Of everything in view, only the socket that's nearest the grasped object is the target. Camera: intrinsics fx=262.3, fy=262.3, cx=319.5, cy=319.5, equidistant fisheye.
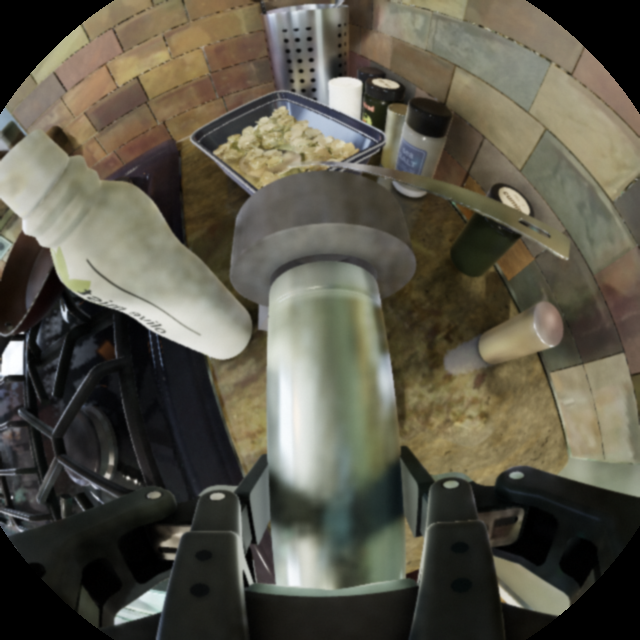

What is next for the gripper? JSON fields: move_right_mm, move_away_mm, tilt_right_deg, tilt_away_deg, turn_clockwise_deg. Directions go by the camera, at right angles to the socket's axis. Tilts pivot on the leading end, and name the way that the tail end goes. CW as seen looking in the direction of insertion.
{"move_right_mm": 0.3, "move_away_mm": -0.1, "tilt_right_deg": 0, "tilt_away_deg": 9, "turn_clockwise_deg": 0}
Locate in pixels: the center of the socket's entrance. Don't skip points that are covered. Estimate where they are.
(323, 282)
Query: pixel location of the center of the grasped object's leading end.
(324, 294)
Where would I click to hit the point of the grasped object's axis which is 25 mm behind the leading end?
(327, 341)
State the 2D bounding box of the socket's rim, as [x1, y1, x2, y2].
[269, 253, 377, 302]
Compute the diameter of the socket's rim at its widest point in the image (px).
108
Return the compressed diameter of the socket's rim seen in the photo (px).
48
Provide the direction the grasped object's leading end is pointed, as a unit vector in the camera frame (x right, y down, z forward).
[-0.05, -0.90, 0.44]
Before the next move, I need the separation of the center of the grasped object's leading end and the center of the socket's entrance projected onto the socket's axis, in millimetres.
6.6
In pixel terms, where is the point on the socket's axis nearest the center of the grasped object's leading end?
(324, 294)
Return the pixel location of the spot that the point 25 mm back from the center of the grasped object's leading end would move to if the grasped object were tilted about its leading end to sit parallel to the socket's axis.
(327, 343)
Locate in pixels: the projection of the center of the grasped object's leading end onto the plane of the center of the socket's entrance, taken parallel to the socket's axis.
(323, 282)
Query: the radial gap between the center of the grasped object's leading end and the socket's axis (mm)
0.3
